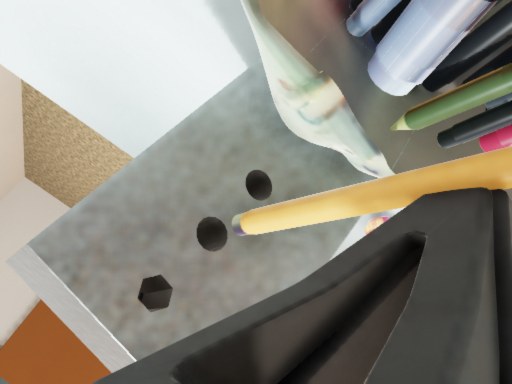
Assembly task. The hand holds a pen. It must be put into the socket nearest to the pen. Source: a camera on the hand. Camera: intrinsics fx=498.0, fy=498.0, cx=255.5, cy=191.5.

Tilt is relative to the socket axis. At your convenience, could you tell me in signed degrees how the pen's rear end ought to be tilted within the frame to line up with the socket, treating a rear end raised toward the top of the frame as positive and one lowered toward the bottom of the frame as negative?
+4°
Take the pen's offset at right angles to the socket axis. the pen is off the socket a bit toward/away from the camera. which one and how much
toward, 0.8 mm
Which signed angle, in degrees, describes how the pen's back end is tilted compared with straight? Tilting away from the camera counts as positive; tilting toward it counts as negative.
+4°
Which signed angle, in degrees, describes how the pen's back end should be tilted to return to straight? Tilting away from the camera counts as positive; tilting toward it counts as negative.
-4°
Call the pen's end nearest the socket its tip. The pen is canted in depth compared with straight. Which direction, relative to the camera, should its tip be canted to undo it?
Away from the camera
